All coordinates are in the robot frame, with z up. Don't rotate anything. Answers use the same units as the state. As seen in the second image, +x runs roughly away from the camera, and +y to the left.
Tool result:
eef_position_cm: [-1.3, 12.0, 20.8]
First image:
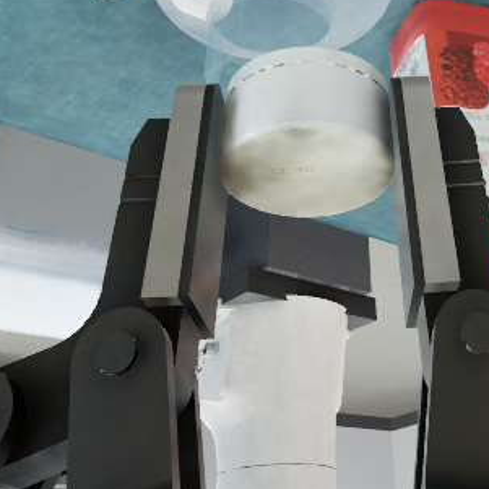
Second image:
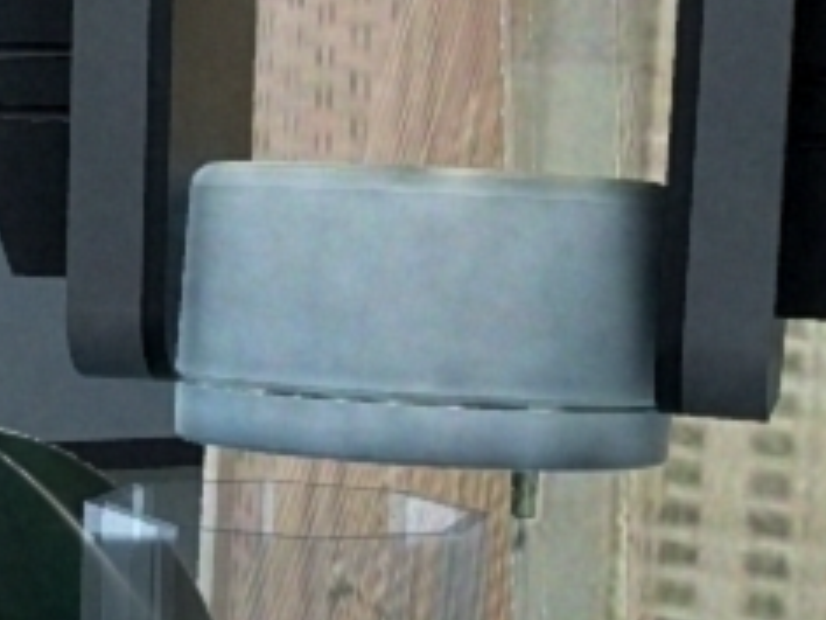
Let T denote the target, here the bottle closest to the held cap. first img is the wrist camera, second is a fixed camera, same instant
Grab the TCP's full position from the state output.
[-1.3, 12.0, 20.8]
